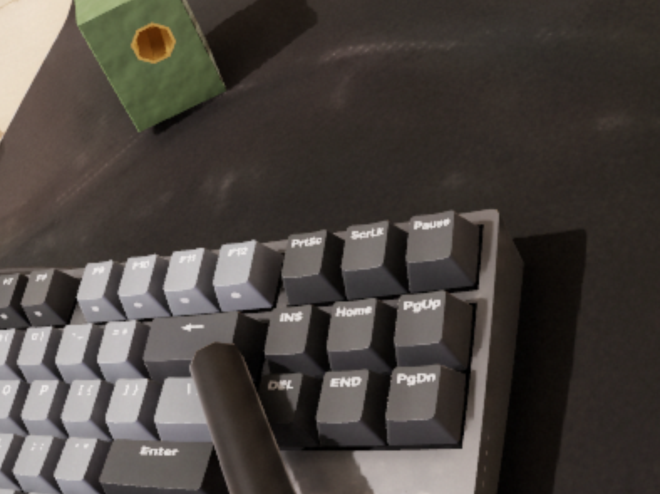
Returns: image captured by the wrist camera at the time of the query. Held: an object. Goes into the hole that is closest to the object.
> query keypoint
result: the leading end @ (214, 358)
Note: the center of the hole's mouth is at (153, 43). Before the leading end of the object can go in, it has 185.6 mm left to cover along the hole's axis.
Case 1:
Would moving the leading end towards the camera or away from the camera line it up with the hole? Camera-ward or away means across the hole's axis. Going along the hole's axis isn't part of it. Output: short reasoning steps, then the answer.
Leading end at (214, 358), hole at (153, 43)
Gap along the axis ≈ 185.6 mm
Pushed straight in, it lands at (139, 56)
Its miss has a component of 8.9 px away from the camera
Scale that way ≈ 2.03 px/mm
Offset = 8.9 / 2.03 = 4.4 mm
=> towards
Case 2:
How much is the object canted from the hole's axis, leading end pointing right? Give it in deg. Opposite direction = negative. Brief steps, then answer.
Leading end at (214, 358)
30 mm back along its center line: (244, 441)
If it were straight, that would be at (237, 443)
The difference has a component of 7.0 px right
At about 4.07 px/mm, that's 7.0 / 4.07 = 1.7 mm
Its tail end leans asin(1.7 / 30) = 3° that way, so its leading end points left
=> -3
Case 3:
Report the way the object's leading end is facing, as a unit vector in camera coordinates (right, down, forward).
[-0.28, -0.54, 0.79]
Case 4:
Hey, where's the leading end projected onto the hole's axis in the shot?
(238, 340)
